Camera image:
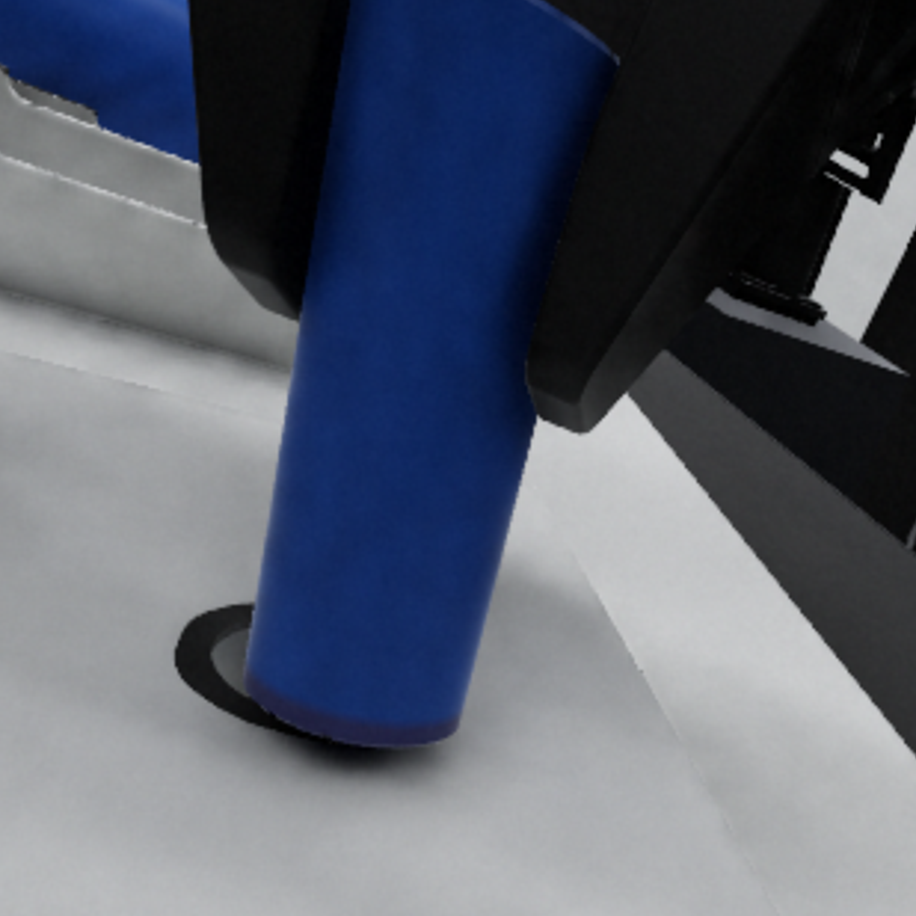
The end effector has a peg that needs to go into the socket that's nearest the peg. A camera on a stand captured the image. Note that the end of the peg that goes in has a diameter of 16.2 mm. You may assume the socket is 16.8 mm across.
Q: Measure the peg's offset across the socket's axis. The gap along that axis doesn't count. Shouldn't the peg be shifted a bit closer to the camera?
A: No

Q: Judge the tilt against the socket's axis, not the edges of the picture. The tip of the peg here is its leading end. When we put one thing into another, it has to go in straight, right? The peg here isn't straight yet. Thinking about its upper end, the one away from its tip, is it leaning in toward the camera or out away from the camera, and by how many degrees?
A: Out away from the camera, 9 degrees.

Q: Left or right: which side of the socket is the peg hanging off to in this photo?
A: right

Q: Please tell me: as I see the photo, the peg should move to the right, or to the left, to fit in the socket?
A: To the left

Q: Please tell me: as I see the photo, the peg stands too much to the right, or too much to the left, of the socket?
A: Too much to the right
